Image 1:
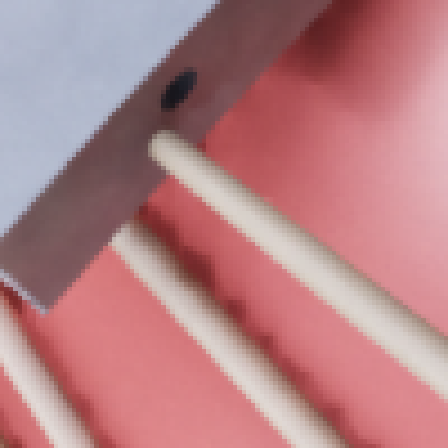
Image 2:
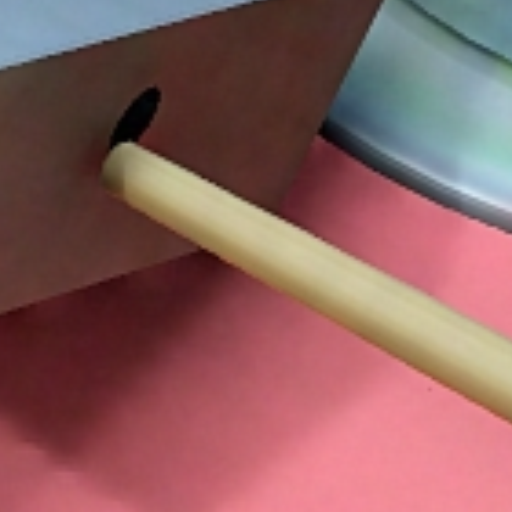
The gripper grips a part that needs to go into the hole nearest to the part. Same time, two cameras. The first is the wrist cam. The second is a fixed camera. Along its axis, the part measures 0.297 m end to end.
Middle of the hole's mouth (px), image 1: x=178, y=89
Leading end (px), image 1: x=158, y=141
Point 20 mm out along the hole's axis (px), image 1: x=291, y=179
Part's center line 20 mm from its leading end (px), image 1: x=268, y=227
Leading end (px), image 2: x=111, y=162
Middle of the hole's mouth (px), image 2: x=134, y=122
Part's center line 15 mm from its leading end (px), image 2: x=273, y=251
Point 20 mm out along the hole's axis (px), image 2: x=341, y=258
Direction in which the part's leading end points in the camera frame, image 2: [-0.82, -0.45, 0.36]
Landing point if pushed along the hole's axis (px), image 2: x=88, y=147
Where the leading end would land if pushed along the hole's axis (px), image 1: x=146, y=131
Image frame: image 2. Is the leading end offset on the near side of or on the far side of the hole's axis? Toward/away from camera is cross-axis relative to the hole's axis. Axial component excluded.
Near side
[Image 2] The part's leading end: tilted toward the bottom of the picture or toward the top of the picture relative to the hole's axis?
Down
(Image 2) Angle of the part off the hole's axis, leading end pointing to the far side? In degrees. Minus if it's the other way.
1.7
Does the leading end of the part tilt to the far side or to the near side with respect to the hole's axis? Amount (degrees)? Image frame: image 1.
Far side, 4.8 deg
